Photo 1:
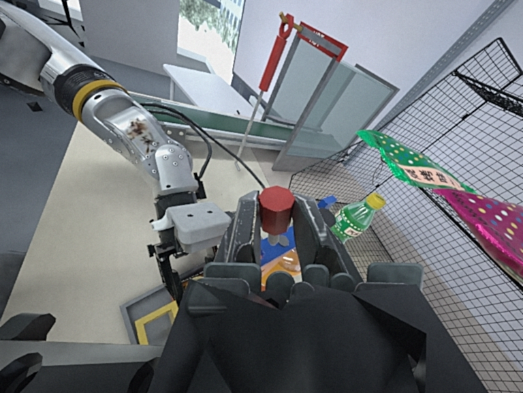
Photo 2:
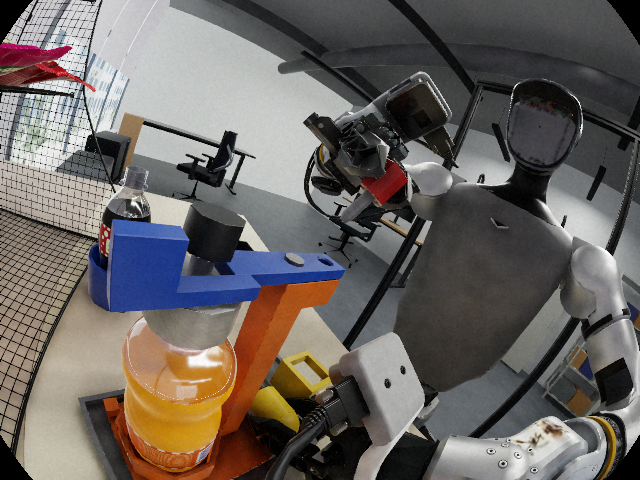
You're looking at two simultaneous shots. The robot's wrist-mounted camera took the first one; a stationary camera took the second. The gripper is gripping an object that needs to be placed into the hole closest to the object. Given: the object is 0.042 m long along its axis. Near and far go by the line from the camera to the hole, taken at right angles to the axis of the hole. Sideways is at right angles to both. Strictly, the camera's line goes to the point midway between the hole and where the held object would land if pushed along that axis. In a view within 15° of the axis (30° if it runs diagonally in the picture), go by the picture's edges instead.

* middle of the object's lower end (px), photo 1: (272, 242)
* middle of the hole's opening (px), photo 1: (259, 253)
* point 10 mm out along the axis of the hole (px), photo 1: (264, 247)
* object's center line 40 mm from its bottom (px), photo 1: (276, 200)
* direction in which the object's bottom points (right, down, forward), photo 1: [0.00, 0.71, 0.70]
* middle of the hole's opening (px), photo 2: (325, 261)
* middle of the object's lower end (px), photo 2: (342, 220)
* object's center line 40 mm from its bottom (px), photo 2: (394, 172)
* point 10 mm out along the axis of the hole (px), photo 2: (332, 245)
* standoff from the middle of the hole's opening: 24.4 mm
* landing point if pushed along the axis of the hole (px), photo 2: (323, 258)
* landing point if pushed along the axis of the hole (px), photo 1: (259, 258)
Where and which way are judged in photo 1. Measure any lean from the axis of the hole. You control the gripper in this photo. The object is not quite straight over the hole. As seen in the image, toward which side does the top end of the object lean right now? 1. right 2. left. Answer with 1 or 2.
2
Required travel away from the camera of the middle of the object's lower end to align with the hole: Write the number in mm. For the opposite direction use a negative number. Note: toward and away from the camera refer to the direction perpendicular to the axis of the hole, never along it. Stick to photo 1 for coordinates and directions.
2.8
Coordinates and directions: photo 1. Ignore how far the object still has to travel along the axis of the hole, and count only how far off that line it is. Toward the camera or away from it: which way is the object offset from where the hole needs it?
Toward
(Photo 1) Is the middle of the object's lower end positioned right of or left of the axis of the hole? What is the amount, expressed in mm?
right, 2.3 mm
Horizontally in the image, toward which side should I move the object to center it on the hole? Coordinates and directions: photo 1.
The left.
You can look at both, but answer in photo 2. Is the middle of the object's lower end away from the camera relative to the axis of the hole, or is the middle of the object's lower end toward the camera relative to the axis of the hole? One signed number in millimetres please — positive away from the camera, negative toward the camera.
3.3
